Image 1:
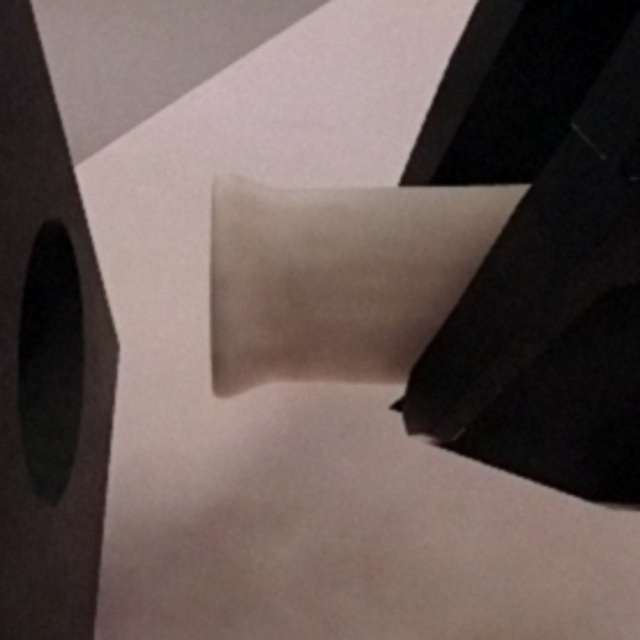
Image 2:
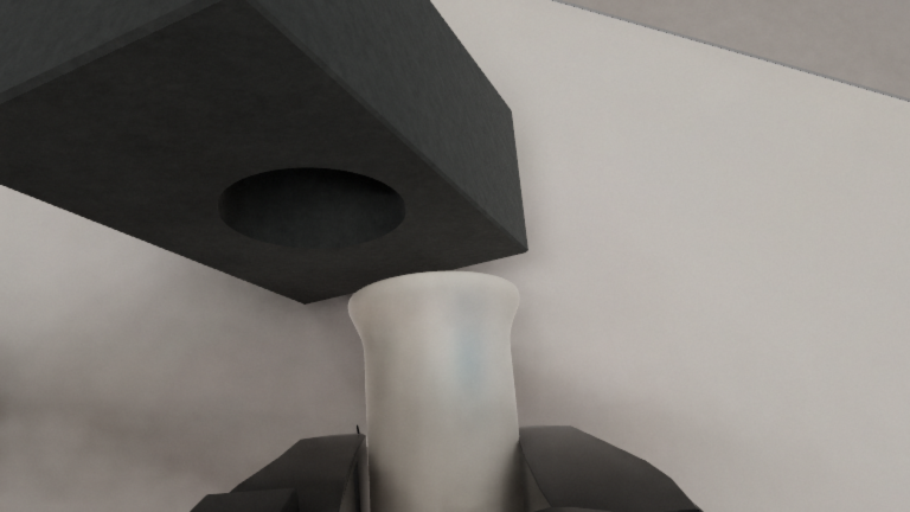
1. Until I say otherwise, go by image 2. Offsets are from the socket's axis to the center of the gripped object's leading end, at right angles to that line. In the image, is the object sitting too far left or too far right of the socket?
Right

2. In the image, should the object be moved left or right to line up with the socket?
Left
